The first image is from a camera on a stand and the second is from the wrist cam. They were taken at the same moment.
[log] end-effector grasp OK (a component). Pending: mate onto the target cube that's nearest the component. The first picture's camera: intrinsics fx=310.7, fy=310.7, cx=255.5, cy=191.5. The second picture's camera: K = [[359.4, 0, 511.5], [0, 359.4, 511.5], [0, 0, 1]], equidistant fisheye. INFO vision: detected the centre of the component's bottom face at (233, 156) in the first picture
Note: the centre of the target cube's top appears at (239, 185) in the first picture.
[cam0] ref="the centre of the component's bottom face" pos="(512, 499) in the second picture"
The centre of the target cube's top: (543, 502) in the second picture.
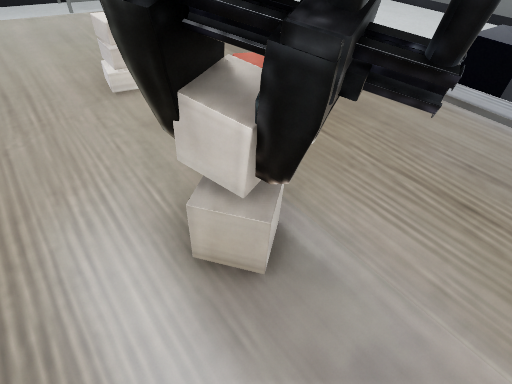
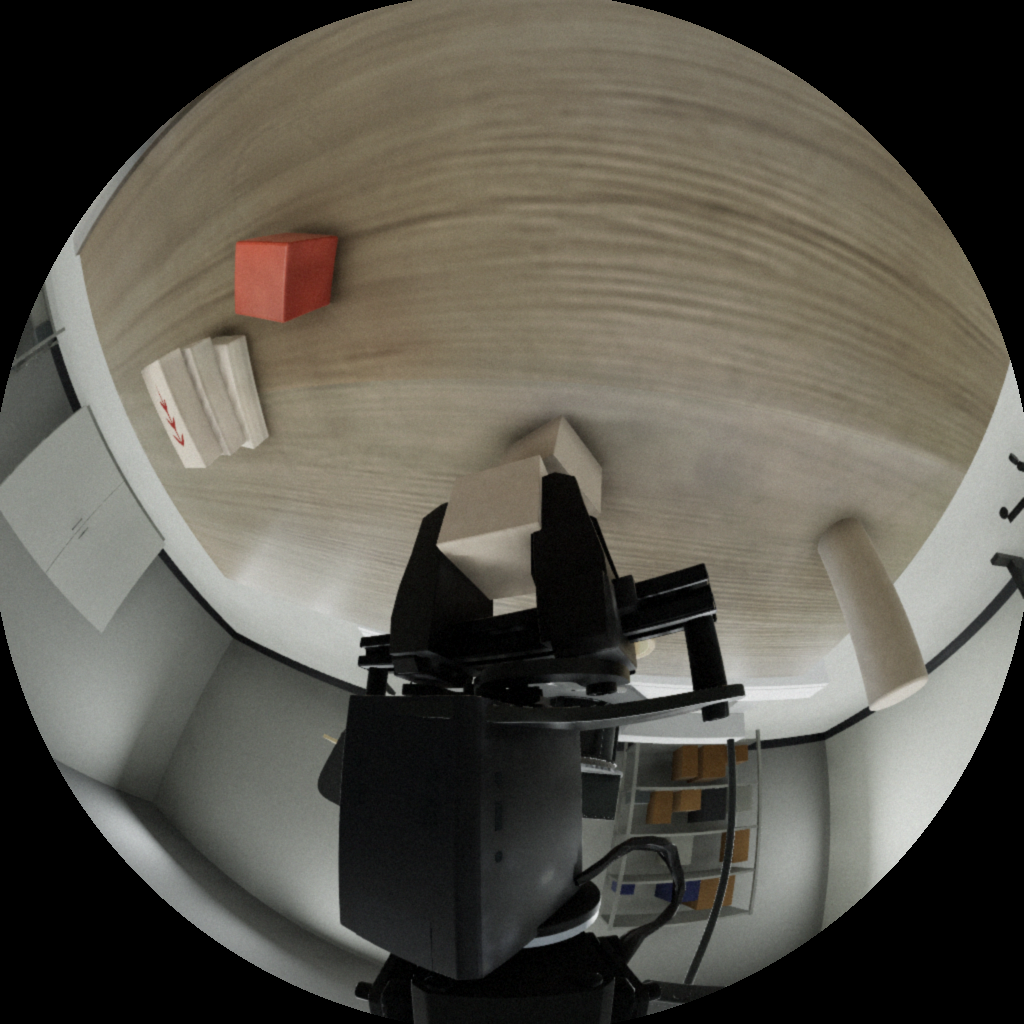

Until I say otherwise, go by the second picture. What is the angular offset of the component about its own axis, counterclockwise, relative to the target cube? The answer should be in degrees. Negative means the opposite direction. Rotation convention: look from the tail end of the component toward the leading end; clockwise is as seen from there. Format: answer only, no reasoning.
-19
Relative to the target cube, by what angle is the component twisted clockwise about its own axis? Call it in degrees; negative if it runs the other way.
19
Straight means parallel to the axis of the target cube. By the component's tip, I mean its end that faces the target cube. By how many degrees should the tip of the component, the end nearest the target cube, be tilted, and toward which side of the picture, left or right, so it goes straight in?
8° to the right
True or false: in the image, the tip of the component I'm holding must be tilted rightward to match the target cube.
True
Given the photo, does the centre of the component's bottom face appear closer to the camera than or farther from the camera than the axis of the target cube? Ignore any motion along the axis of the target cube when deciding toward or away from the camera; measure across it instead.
closer
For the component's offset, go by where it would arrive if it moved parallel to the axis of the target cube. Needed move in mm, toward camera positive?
-2.1 mm
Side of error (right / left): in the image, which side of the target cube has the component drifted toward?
Left
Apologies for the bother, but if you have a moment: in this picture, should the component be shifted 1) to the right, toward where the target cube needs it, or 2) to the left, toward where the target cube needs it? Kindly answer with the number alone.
1
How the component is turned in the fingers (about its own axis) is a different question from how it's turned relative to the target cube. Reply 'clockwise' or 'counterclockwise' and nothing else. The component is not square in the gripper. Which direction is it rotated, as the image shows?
clockwise
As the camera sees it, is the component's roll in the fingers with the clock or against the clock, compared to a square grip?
with the clock
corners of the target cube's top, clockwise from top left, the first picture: (214, 155), (286, 169), (271, 223), (184, 204)
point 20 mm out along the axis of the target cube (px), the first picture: (241, 136)
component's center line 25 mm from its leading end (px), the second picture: (506, 558)
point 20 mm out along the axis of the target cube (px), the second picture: (534, 544)
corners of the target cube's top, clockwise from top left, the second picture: (486, 490), (553, 453), (601, 514), (536, 542)
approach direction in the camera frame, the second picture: [0.21, -0.66, 0.73]
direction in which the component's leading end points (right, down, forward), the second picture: [0.07, -0.69, 0.72]
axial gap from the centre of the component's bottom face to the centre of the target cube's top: 4.9 mm
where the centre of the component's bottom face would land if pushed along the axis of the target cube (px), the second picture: (515, 490)
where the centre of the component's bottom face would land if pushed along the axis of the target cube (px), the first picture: (233, 167)
